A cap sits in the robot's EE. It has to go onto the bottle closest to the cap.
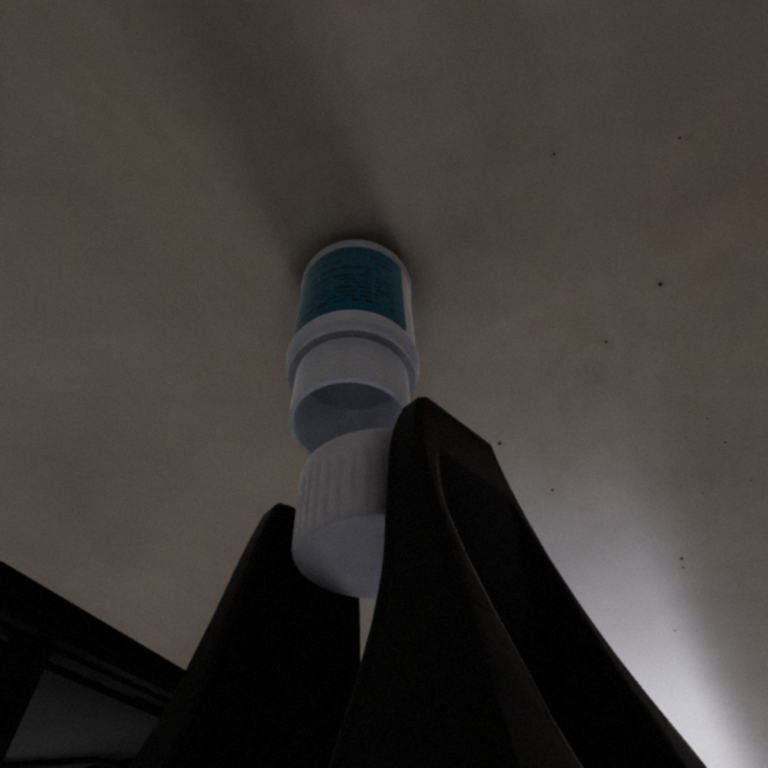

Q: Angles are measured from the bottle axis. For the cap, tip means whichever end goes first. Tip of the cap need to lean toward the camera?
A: No
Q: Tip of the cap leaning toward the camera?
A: Yes
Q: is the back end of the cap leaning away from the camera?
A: yes
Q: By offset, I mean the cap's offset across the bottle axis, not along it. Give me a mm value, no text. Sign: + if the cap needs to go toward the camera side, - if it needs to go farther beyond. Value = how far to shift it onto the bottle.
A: -4.4
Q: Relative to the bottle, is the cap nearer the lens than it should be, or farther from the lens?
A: Nearer
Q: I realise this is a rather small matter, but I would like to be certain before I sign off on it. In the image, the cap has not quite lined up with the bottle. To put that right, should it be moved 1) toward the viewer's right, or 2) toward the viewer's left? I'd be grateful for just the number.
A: 2
